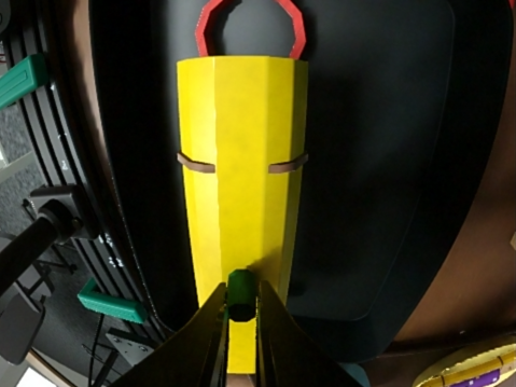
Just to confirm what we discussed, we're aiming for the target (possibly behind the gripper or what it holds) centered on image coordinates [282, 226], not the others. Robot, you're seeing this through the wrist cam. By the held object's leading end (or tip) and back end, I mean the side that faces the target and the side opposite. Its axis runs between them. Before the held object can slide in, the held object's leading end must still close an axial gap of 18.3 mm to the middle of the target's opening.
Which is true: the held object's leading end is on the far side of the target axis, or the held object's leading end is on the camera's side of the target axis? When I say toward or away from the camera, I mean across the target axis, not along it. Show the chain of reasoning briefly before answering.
Leading end at (242, 247), target at (282, 226)
Gap along the axis ≈ 18.3 mm
Pushed straight in, it lands at (251, 223)
Its miss has a component of 4.9 px away from the camera
Scale that way ≈ 1.67 px/mm
Offset = 4.9 / 1.67 = 2.9 mm
So: far side
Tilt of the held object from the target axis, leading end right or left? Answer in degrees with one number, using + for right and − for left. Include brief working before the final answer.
Leading end at (242, 247)
30 mm back along its center line: (241, 298)
If it were straight, that would be at (223, 301)
The difference has a component of 16.3 px right
At about 2.87 px/mm, that's 16.3 / 2.87 = 5.7 mm
Its back end leans asin(5.7 / 30) = 11° that way, so its leading end points left
So: -11
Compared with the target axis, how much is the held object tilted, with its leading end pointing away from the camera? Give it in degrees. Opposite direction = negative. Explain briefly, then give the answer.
If it were straight, the held object would be seen about 43° from end-on
It's seen about 36° from end-on
Its back end leans 43 - 36 = 7° towards the camera, so its leading end points away from the camera
So: 7
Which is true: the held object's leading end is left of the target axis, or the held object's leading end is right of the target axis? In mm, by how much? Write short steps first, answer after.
Leading end at (242, 247), target at (282, 226)
Gap along the axis ≈ 18.3 mm
Pushed straight in, it lands at (251, 223)
Its miss has a component of 31.4 px left
Scale that way ≈ 2.08 px/mm
Offset = 31.4 / 2.08 = 15.1 mm
So: 15.1 mm left
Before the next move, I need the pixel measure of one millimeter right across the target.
2.1
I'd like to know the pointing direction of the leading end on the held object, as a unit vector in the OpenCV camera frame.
[0.02, -0.46, 0.89]
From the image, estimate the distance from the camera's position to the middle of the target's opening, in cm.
13.0 cm
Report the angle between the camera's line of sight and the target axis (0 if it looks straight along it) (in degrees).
37
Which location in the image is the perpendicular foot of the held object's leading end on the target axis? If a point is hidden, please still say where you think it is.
(278, 251)
